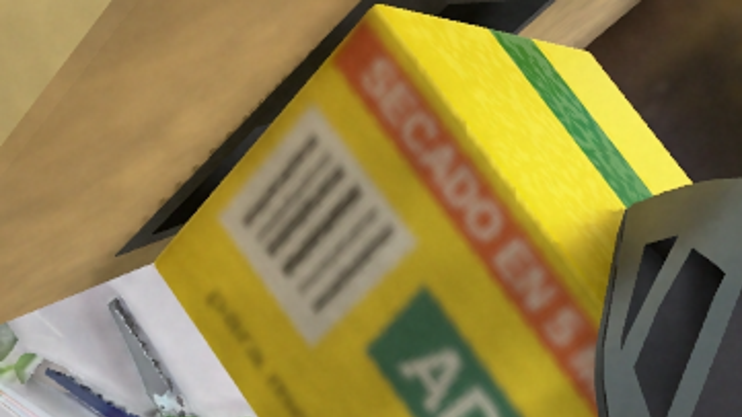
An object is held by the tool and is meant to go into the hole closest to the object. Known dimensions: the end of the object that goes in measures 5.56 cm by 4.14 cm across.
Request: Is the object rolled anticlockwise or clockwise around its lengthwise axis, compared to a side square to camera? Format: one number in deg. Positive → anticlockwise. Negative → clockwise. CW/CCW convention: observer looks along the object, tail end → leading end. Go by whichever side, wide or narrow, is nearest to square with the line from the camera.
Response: 27
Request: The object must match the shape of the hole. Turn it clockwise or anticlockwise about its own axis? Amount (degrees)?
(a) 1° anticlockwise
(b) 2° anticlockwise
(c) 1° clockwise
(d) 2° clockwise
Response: b
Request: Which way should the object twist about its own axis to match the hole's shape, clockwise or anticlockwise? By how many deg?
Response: 2° anticlockwise
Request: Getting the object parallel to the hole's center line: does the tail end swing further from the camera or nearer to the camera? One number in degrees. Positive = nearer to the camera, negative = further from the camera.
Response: -11
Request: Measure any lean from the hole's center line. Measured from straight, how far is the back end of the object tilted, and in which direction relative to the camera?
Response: 11°, toward the camera
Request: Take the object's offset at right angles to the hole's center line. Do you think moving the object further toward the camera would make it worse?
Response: Yes
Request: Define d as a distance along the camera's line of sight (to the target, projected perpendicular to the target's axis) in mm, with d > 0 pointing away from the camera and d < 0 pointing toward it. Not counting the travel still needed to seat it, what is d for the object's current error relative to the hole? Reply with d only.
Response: -7.0
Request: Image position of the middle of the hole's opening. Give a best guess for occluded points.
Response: (375, 102)
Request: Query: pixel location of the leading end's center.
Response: (396, 138)
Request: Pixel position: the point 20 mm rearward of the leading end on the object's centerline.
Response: (487, 257)
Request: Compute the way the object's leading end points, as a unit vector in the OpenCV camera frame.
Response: [-0.60, -0.79, 0.13]
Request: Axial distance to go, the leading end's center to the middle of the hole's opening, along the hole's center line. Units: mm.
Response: 6.8 mm
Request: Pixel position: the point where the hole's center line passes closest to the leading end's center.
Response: (405, 142)
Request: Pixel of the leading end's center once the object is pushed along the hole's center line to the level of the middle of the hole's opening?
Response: (364, 96)
